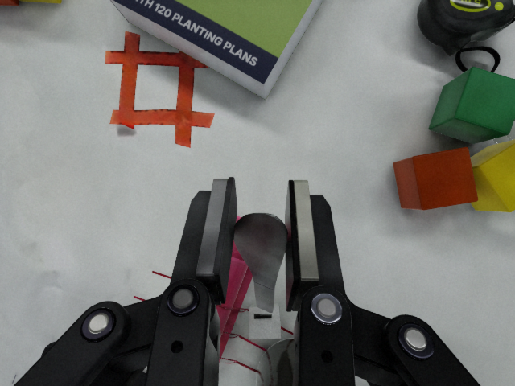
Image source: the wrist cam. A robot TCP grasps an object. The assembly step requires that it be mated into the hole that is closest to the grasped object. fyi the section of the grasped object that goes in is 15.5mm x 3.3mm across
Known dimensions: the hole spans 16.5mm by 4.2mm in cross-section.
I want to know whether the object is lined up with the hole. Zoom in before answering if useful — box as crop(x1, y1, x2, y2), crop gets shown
crop(220, 270, 320, 370)
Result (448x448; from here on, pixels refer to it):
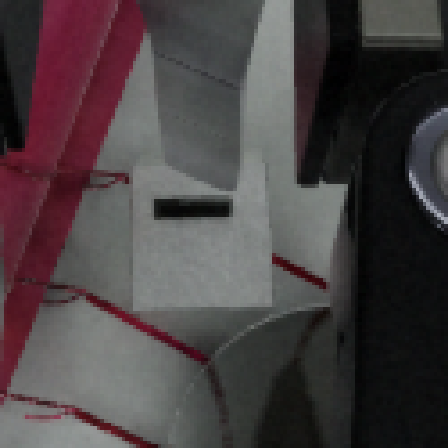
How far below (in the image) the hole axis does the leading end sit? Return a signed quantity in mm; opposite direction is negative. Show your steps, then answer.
Leading end at (201, 172), hole at (192, 207)
Gap along the axis ≈ 15.5 mm
Pushed straight in, it lands at (201, 179)
Its miss has a component of 28.2 px up in the image
Scale that way ≈ 5.14 px/mm
Offset = 28.2 / 5.14 = 5.5 mm
Answer: -5.5
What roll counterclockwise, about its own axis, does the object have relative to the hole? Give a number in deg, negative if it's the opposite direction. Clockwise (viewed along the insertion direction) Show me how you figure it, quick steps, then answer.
Across its leading end, its midline runs from (172, 159) to (231, 185)
Matched to the hole, that would run from (170, 173) to (233, 171)
So it's rolled about 25° clockwise
Answer: -25
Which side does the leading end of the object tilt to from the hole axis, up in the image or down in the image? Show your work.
Leading end at (201, 172)
50 mm back along its center line: (198, 133)
If it were straight, that would be at (202, 146)
The difference has a component of 12.1 px up in the image
At about 6.32 px/mm, that's 12.1 / 6.32 = 1.9 mm
Its back end leans asin(1.9 / 50) = 2° that way, so its leading end points down in the image
Answer: down
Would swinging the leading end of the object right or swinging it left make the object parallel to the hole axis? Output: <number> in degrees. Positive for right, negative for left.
-1
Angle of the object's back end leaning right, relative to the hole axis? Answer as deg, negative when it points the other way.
-1
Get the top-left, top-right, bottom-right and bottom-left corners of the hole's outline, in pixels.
(152, 197), (231, 195), (232, 217), (153, 219)
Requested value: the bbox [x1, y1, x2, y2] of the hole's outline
[152, 195, 232, 219]
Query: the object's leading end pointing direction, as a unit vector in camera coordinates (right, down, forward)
[0.03, 0.46, 0.89]
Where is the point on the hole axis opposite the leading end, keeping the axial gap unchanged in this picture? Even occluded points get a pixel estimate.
(192, 202)
